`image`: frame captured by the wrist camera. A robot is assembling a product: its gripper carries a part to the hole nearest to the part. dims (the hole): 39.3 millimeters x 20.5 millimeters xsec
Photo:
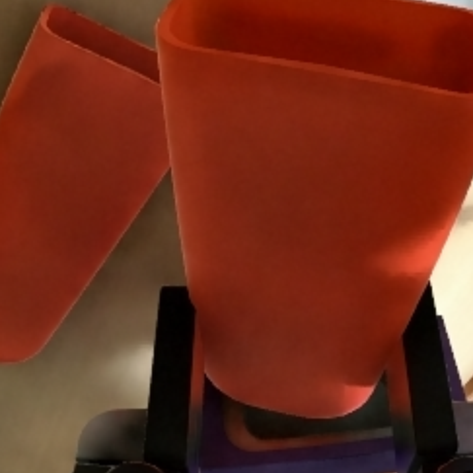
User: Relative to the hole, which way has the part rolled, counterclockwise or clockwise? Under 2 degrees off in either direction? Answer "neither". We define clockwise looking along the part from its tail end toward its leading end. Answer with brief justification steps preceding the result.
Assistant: Across its leading end, its midline runs from (245, 377) to (325, 394)
Matched to the hole, that would run from (244, 389) to (326, 382)
So it's rolled about 19° clockwise
=> clockwise
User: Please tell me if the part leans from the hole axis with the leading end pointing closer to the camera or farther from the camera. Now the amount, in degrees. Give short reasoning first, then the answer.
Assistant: If it were straight, the part would be seen about 25° from end-on
It's seen about 26° from end-on
Its tail end leans 26 - 25 = 1° farther from the camera, so its leading end points closer to the camera
=> closer, 1 degree
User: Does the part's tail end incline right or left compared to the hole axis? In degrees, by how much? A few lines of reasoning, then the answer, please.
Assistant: Leading end at (285, 386)
50 mm back along its center line: (303, 267)
If it were straight, that would be at (307, 270)
The difference has a component of 4.2 px left
At about 5.53 px/mm, that's 4.2 / 5.53 = 0.8 mm
Its tail end leans asin(0.8 / 50) = 1° that way, so its leading end points right
=> left, 1 degree
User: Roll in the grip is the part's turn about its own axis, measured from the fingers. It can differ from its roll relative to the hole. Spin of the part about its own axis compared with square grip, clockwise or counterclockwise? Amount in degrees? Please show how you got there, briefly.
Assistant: Across its leading end, its midline runs from (245, 377) to (325, 394)
Square in the fingers, that would run from (244, 385) to (326, 386)
So it's rolled about 13° clockwise
=> clockwise, 13 degrees
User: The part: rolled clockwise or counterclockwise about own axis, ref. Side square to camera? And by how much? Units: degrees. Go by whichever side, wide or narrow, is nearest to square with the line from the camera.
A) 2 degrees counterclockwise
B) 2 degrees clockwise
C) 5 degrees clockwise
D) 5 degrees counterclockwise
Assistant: C
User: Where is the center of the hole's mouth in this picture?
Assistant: (323, 396)
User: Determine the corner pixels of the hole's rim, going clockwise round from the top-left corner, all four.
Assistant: (237, 365), (392, 351), (409, 424), (245, 442)
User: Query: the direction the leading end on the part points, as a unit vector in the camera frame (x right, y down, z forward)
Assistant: [-0.03, 0.76, 0.65]
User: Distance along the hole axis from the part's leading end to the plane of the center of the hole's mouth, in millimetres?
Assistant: 2.9 mm
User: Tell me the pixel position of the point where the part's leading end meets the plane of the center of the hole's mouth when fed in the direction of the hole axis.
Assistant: (284, 391)
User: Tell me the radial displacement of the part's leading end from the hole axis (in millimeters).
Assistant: 9.3 mm
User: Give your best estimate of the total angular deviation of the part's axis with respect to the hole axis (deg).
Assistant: 1 degree
